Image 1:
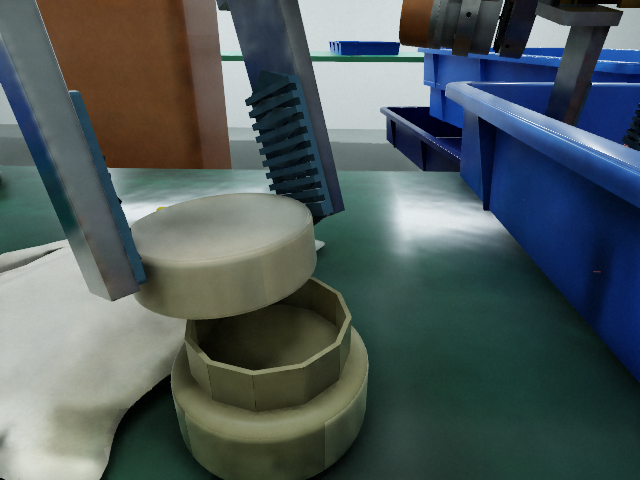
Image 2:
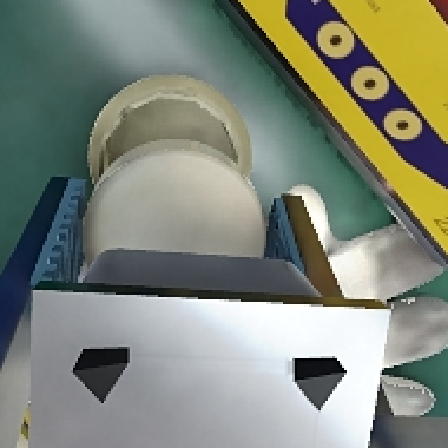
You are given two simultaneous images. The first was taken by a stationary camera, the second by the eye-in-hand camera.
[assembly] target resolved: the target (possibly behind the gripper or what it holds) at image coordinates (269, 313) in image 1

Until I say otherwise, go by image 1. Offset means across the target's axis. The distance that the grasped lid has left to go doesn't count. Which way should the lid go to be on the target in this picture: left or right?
right
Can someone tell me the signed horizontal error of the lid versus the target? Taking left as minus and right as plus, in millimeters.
-10.4 mm
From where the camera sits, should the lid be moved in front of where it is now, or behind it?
in front
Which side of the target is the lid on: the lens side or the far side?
the far side
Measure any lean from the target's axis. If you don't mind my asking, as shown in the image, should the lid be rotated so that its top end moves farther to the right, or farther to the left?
Its top end should move 3° farther to the right.
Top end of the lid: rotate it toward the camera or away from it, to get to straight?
Toward
